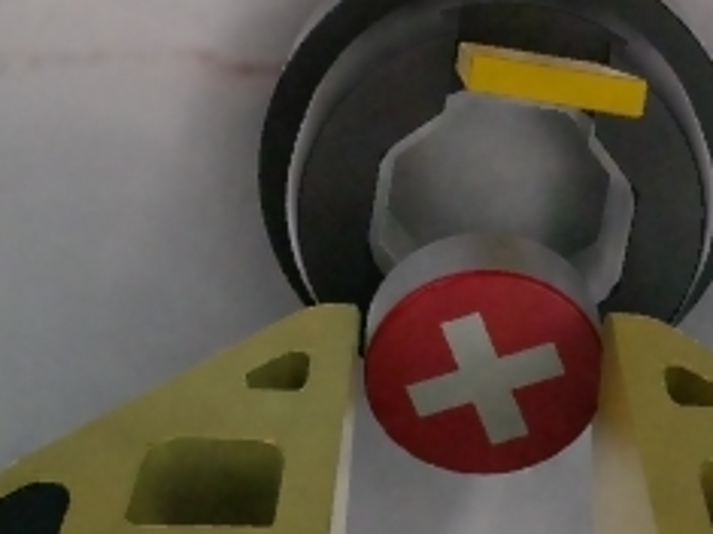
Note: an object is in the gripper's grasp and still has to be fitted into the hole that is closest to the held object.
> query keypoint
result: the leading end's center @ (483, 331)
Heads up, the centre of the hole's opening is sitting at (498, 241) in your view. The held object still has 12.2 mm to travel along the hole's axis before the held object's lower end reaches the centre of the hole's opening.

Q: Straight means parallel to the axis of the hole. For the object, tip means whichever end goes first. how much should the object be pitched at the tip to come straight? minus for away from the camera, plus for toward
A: -8°

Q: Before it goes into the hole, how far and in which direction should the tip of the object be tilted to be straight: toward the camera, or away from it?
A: 8° away from the camera

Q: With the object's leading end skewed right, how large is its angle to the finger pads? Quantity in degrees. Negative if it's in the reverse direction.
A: 0

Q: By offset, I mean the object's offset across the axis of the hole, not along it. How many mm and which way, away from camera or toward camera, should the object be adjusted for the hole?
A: 4.2 mm toward the camera.

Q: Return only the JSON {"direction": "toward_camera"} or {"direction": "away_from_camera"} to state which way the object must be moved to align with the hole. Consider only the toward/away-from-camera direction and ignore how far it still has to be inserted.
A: {"direction": "toward_camera"}

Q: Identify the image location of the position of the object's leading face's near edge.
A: (482, 229)

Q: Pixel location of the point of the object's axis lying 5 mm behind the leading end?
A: (484, 361)

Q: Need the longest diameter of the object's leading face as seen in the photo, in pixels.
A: 233

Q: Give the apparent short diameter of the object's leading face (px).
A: 195

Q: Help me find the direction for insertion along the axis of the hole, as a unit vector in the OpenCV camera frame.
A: [0.01, -0.31, 0.95]

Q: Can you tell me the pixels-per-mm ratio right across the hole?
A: 9.9

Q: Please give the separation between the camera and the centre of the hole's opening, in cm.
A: 16.7 cm

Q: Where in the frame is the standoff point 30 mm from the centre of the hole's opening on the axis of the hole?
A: (501, 376)

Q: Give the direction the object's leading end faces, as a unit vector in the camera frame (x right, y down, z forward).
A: [-0.02, -0.44, 0.90]

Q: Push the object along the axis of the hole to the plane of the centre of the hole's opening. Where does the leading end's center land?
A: (483, 279)

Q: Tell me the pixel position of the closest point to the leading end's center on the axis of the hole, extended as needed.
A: (499, 290)

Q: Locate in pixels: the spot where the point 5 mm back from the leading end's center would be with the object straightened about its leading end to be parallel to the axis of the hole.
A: (483, 354)
